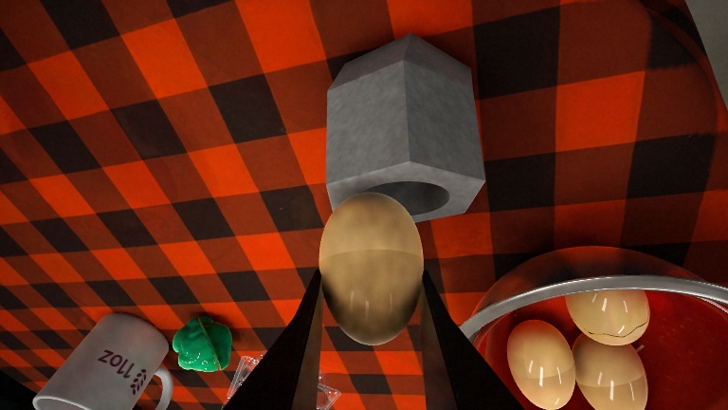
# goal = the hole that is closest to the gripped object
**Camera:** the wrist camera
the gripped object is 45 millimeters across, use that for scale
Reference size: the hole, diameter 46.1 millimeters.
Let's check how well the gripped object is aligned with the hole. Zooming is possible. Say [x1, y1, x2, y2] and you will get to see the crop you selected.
[210, 90, 500, 380]
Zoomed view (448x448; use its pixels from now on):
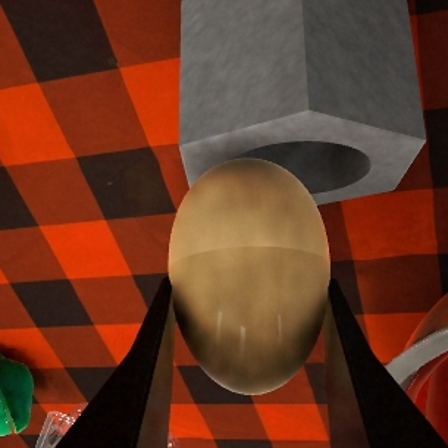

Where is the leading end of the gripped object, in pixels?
(245, 162)

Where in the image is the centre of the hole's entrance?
(297, 171)

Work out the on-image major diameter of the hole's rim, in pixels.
147 px

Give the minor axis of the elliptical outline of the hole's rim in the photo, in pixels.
54 px

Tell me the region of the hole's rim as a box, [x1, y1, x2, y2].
[224, 141, 370, 195]

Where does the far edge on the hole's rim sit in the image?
(295, 195)

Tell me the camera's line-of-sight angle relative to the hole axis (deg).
69°

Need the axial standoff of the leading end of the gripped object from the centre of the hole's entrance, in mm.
2 mm

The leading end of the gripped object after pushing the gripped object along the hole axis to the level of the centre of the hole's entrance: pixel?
(245, 157)

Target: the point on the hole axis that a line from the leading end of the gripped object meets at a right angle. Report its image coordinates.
(297, 176)

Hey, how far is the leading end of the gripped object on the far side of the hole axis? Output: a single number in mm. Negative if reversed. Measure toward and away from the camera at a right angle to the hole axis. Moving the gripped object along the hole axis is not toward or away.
-13

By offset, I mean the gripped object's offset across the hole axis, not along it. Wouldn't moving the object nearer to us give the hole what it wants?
No

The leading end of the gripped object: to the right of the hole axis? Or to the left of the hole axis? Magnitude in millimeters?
left, 16 mm
